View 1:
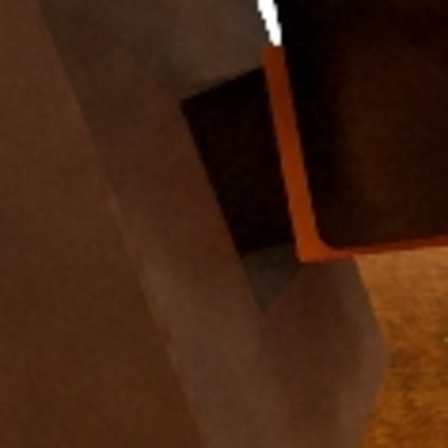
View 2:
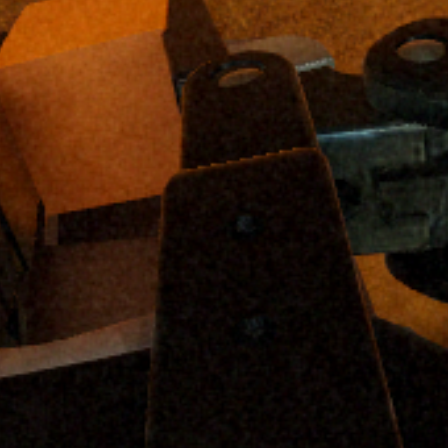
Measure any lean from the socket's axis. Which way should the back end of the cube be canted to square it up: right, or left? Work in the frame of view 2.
It should be canted right.
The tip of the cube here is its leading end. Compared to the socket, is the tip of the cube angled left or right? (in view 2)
Right.
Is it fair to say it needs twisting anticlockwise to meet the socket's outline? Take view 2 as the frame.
Yes
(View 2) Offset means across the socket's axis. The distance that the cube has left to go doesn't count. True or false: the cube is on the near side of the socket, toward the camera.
True
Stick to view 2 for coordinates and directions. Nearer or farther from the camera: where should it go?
farther
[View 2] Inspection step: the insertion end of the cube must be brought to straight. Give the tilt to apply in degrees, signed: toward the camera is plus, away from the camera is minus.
-10°
